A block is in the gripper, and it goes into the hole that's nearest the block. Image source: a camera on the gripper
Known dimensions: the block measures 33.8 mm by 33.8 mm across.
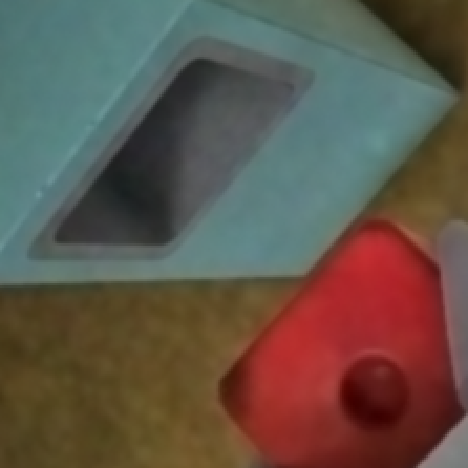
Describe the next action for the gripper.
Roll the block 9° anticlockwise, as seen from its tail end. Then slide it straight in.
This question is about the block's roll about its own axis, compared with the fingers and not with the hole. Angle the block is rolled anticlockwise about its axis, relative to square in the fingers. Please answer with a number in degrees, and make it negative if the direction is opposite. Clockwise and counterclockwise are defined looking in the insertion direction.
-5
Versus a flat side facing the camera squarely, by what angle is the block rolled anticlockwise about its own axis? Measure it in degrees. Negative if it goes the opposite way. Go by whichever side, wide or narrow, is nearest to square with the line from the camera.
9
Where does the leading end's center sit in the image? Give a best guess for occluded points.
(322, 309)
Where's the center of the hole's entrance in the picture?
(180, 160)
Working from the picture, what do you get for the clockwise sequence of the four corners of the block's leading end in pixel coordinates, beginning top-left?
(369, 206), (427, 238), (283, 393), (201, 391)
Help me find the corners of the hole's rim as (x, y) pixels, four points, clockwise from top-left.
(192, 54), (300, 86), (170, 245), (46, 243)
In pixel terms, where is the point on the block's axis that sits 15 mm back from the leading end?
(396, 383)
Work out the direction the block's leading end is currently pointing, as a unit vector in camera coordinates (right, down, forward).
[-0.67, -0.67, 0.32]
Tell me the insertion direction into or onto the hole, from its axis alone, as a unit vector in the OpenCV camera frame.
[-0.66, -0.68, 0.32]
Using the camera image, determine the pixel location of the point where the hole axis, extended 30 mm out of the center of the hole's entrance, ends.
(313, 299)
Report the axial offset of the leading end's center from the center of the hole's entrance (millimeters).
32.0
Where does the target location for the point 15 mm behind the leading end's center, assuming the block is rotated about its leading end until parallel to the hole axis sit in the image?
(394, 384)
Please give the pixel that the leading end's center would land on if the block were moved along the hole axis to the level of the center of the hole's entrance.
(180, 160)
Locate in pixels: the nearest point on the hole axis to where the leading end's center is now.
(322, 309)
